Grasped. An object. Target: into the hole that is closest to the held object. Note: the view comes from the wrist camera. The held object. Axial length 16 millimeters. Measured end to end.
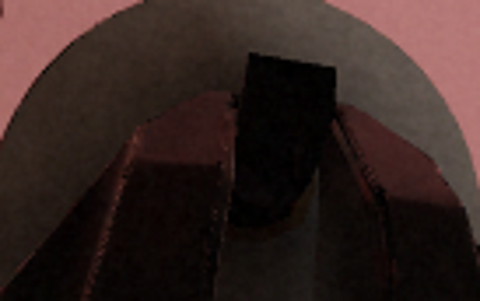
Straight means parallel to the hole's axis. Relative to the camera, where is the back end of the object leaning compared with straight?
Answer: Away from the camera

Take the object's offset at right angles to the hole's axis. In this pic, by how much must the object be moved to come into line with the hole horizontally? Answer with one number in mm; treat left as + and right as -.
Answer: +1.7 mm

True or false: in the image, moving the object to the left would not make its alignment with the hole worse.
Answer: True

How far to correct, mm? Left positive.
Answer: 1.7 mm
